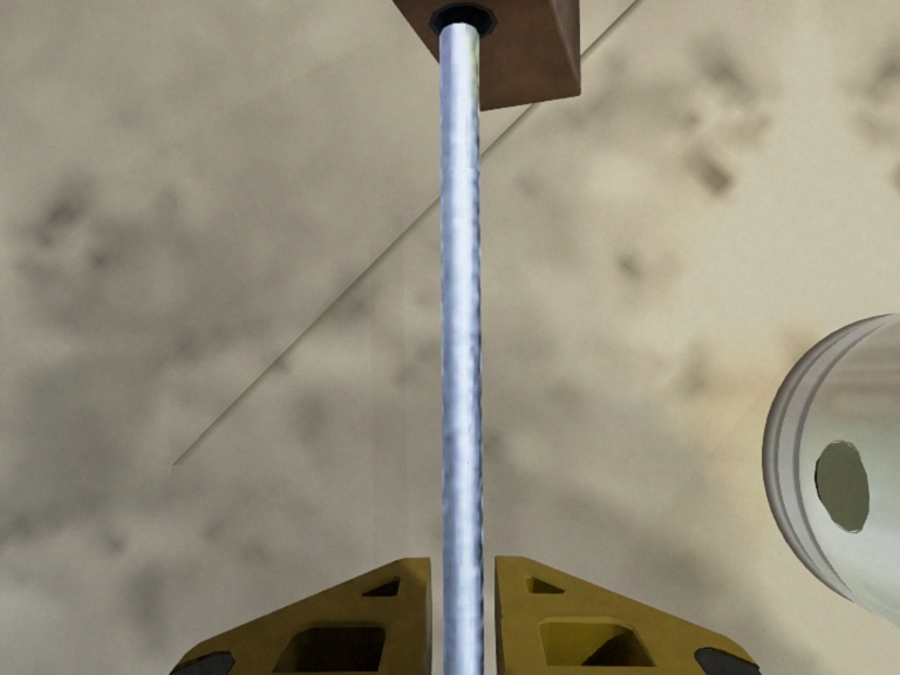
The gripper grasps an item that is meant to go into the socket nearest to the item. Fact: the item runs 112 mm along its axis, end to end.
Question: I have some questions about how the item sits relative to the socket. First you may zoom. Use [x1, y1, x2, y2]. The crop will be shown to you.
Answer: [340, 0, 580, 240]
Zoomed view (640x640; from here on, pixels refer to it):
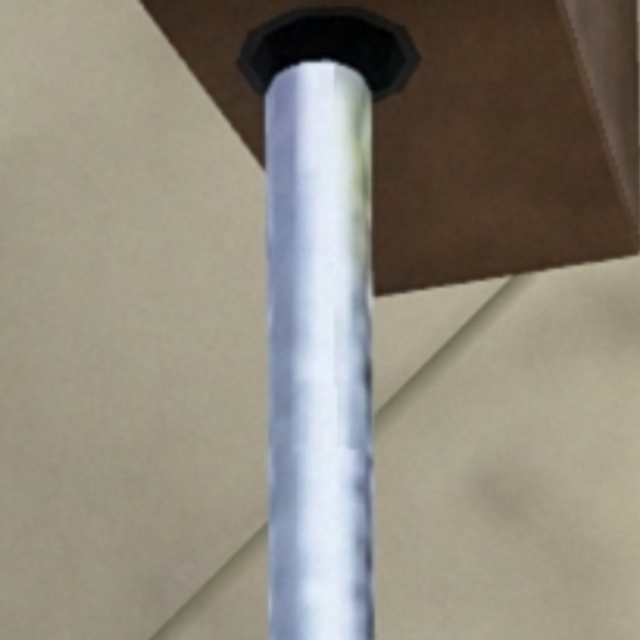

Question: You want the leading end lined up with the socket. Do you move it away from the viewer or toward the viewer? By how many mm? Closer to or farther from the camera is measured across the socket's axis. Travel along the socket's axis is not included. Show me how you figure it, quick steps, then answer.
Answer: Leading end at [317, 85], socket at [328, 61]
Gap along the axis ≈ 2.4 mm
Pushed straight in, it lands at [317, 46]
Its miss has a component of 15.1 px toward the viewer
Scale that way ≈ 9.84 px/mm
Offset = 15.1 / 9.84 = 1.5 mm
Final answer: 1.5 mm away

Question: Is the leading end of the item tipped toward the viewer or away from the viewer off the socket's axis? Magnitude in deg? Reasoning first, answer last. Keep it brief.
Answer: If it were straight, the item would be seen about 59° from end-on
It's seen about 61° from end-on
Its rear end leans 61 - 59 = 2° away from the viewer, so its leading end points toward the viewer
Final answer: 2° toward

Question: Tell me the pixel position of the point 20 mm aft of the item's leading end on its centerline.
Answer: [320, 418]

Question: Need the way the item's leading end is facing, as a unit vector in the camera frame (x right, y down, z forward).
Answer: [-0.01, -1.00, 0.04]

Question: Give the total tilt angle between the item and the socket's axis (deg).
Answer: 2

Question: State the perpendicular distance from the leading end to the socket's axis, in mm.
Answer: 1.7
